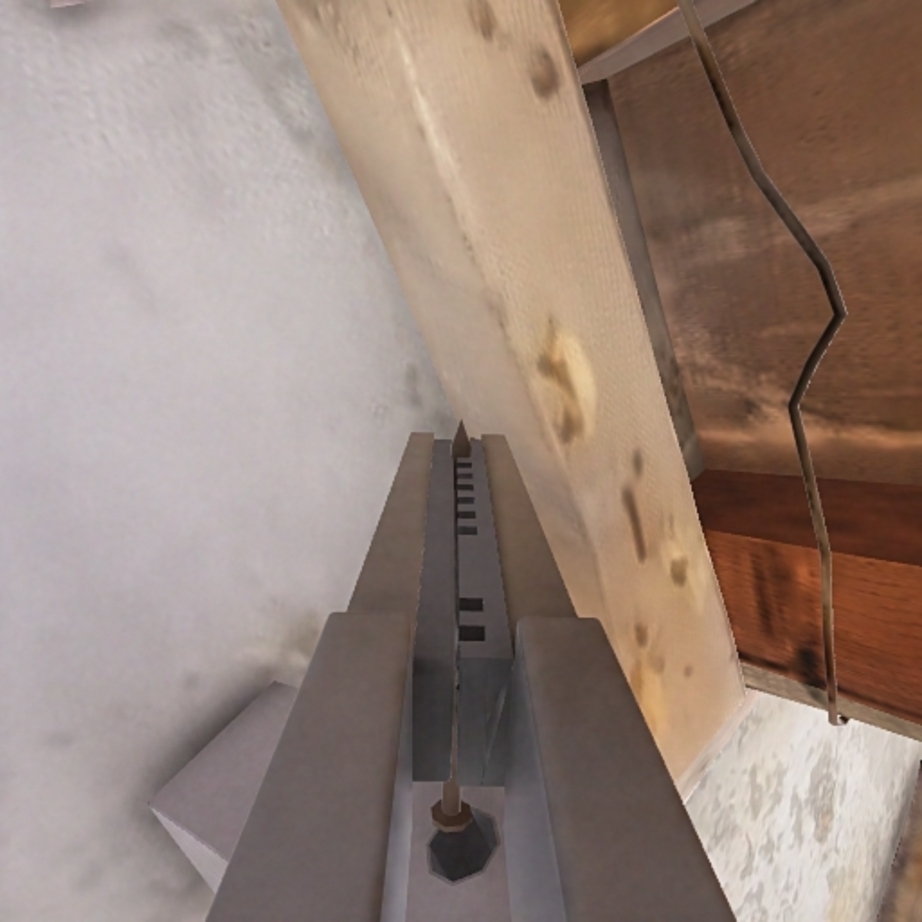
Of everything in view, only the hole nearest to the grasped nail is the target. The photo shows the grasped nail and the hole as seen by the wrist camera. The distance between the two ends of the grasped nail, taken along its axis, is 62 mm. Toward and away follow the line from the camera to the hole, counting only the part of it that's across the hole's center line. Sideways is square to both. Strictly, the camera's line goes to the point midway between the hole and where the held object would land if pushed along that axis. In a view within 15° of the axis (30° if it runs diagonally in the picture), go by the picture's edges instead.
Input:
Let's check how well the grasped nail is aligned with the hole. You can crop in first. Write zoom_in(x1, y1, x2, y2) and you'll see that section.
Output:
zoom_in(270, 582, 610, 922)
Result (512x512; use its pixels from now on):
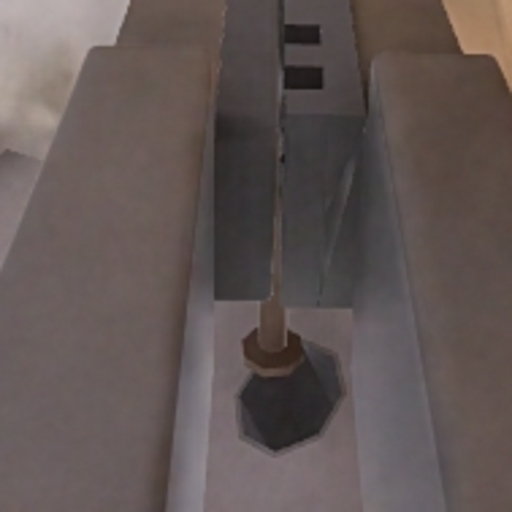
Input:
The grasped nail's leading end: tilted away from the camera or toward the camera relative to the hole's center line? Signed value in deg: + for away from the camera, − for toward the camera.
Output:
-2
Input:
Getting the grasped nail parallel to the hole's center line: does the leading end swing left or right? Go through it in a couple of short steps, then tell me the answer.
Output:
Leading end at [272, 354]
20 mm back along its center line: [277, 174]
If it were straight, that would be at [198, 212]
The difference has a component of 88.2 px right
At about 10.53 px/mm, that's 88.2 / 10.53 = 8.4 mm
Its rear end leans asin(8.4 / 20) = 25° that way, so its leading end points left
Answer: Right
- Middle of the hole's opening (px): [289, 394]
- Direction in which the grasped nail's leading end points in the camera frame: [-0.03, 0.99, 0.17]
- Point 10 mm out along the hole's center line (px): [254, 329]
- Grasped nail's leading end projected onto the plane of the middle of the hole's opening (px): [293, 393]
